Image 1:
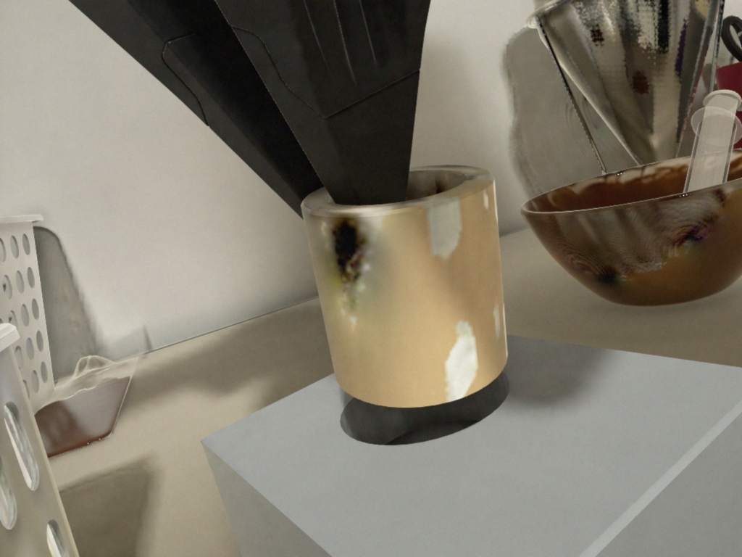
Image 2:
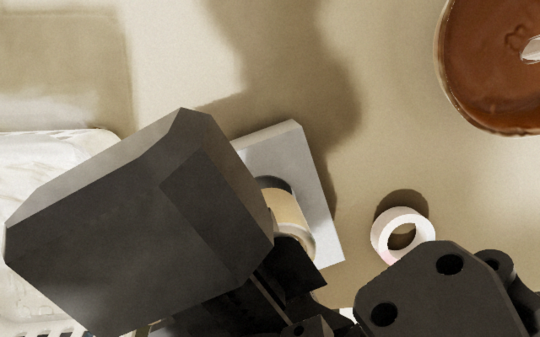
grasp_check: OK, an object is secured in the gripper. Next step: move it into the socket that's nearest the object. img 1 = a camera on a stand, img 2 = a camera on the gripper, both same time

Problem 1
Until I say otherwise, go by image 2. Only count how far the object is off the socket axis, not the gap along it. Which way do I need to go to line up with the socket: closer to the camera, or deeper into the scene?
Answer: Closer to the camera.

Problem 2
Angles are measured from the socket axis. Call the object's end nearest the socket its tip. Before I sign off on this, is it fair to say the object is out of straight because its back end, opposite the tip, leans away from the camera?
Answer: Yes

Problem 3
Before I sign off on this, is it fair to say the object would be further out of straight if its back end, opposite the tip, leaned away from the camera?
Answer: Yes
